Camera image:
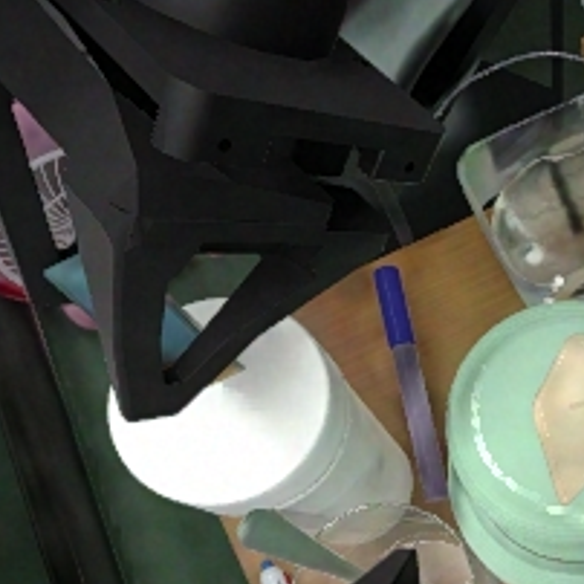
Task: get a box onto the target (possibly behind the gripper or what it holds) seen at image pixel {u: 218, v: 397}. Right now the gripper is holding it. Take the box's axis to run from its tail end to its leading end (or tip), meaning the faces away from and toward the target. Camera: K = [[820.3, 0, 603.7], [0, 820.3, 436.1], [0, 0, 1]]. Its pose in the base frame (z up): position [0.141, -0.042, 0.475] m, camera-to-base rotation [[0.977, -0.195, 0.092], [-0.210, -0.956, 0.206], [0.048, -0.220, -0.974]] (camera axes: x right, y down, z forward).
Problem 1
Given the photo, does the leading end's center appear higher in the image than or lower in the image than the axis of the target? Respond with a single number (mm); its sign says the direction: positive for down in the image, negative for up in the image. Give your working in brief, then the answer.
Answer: Leading end at (172, 337), target at (218, 397)
Gap along the axis ≈ 31.7 mm
Pushed straight on, it lands at (216, 370)
Its miss has a component of 27.7 px up in the image
Scale that way ≈ 2.96 px/mm
Offset = 27.7 / 2.96 = 9.4 mm
Answer: -9.4
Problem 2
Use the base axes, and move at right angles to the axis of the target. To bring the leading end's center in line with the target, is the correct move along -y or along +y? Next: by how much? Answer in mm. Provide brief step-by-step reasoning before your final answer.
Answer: Move right ≈ 1.5 mm, along [0.98, -0.21, 0.00]
Move down in the image ≈ 9.4 mm, along [-0.21, -0.98, 0.00]
y: 1.5 × -0.21 + 9.4 × -0.98 = -9.5 mm
Answer: -y, 9.5 mm
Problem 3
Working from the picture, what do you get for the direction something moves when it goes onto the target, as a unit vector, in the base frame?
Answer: [0.00, 0.00, -1.00]
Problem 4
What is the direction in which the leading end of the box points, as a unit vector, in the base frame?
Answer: [0.01, 0.03, -1.00]
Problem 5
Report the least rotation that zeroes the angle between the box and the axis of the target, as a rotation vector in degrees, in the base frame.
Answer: [-2, 1, 0]
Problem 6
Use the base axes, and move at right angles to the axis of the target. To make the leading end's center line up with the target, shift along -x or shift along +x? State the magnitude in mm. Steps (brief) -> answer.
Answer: Move right ≈ 1.5 mm, along [0.98, -0.21, 0.00]
Move down in the image ≈ 9.4 mm, along [-0.21, -0.98, 0.00]
x: 1.5 × 0.98 + 9.4 × -0.21 = -0.5 mm
Answer: -x, 0.5 mm
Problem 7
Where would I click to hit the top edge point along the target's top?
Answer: (229, 295)
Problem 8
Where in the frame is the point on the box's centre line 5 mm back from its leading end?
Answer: (163, 331)
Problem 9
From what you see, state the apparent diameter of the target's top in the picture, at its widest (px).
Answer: 227 px
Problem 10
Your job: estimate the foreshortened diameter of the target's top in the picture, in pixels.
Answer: 202 px
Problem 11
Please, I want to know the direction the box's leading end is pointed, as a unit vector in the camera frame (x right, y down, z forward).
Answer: [-0.04, 0.19, 0.98]
